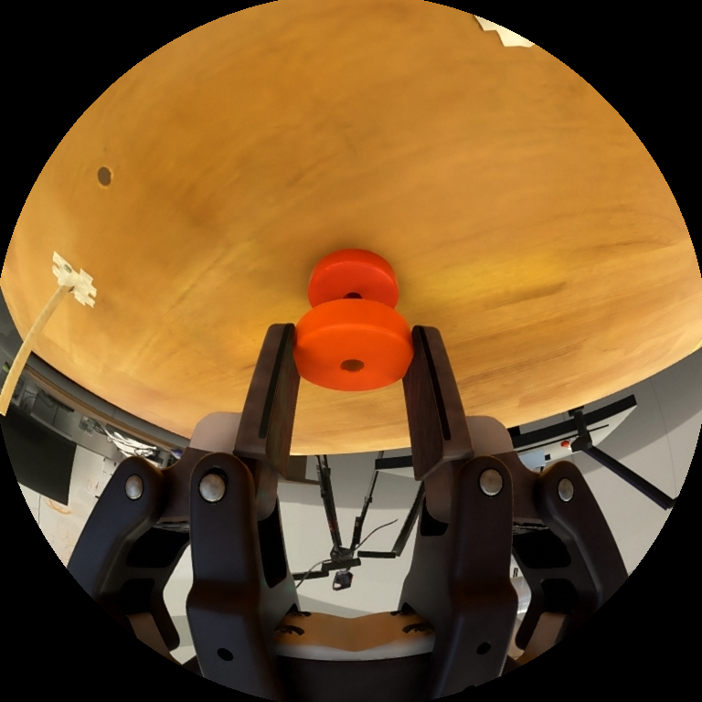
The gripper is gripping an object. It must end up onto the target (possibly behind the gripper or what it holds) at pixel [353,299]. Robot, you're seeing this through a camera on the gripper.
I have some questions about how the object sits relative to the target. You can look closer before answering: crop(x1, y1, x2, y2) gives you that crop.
crop(240, 180, 500, 440)
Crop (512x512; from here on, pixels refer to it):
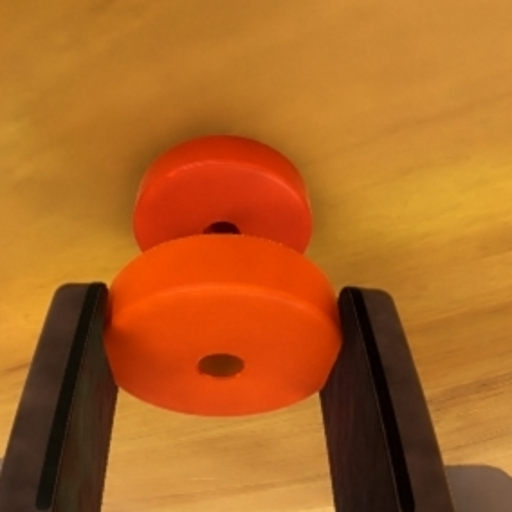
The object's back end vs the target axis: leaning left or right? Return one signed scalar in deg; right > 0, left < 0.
1
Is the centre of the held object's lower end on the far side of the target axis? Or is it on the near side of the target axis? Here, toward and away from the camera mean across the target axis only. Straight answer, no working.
Near side
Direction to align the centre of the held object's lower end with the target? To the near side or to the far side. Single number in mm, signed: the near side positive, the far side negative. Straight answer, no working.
-6.8
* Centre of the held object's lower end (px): (221, 314)
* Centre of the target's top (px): (222, 235)
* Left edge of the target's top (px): (131, 233)
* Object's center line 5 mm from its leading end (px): (221, 341)
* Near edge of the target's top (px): (224, 160)
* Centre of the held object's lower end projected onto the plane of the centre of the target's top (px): (224, 210)
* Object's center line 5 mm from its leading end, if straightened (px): (220, 341)
